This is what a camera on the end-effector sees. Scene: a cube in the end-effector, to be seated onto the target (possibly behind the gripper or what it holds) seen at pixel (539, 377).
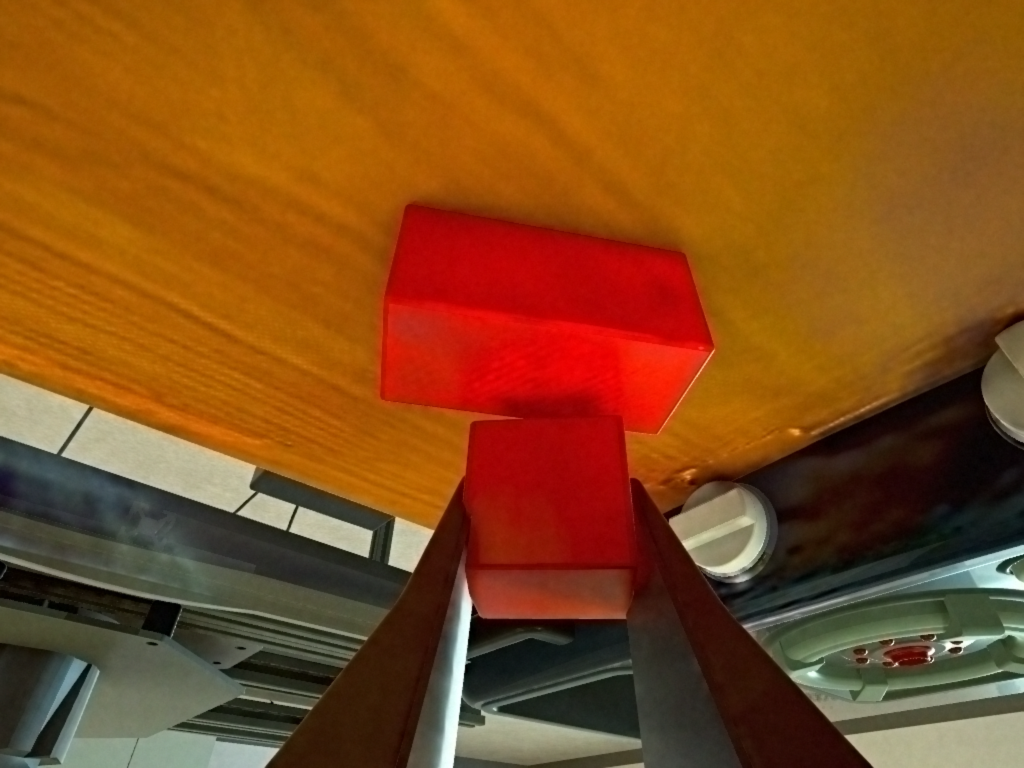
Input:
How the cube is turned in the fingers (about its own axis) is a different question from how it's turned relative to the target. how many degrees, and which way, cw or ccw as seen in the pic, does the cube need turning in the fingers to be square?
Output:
6° cw
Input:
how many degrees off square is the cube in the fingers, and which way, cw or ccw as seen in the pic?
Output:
6° ccw
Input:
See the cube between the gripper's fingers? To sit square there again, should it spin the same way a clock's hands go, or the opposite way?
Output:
It should spin the same way as a clock's hands, by 6°.
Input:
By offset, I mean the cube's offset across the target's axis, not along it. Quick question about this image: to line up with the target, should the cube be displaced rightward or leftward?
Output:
It should be displaced leftward.
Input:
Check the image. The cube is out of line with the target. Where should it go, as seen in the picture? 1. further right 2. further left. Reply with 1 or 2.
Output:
2
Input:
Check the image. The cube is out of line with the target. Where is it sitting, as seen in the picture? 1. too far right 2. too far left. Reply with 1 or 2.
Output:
1
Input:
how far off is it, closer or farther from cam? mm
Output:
farther, 18.2 mm
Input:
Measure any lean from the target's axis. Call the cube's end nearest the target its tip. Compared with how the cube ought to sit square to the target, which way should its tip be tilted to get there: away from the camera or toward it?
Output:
Away from the camera
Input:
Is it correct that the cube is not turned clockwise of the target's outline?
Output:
Yes
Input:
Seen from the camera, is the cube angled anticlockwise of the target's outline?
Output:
Yes
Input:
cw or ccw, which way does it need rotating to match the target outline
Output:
cw
